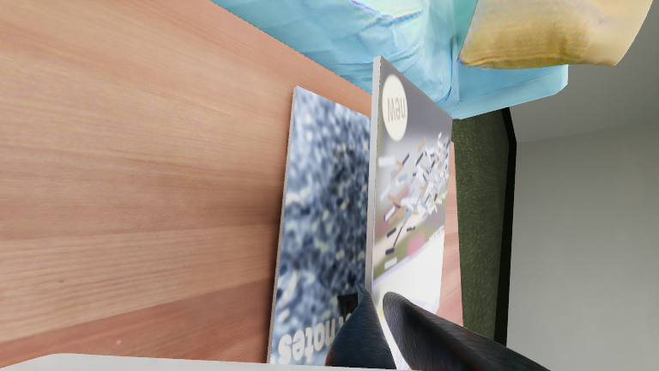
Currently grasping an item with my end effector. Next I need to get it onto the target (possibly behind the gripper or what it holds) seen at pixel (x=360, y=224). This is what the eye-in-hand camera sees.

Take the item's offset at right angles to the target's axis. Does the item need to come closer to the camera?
Yes.
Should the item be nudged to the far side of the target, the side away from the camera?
No
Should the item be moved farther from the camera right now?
No
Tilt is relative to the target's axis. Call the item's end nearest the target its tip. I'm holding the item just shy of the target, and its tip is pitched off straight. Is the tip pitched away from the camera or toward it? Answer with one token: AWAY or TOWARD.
TOWARD
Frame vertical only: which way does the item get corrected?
Toward the top
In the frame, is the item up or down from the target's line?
It's down from the line in the frame.
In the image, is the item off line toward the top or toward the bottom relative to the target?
Toward the bottom
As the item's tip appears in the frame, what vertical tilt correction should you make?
Tip tilted down
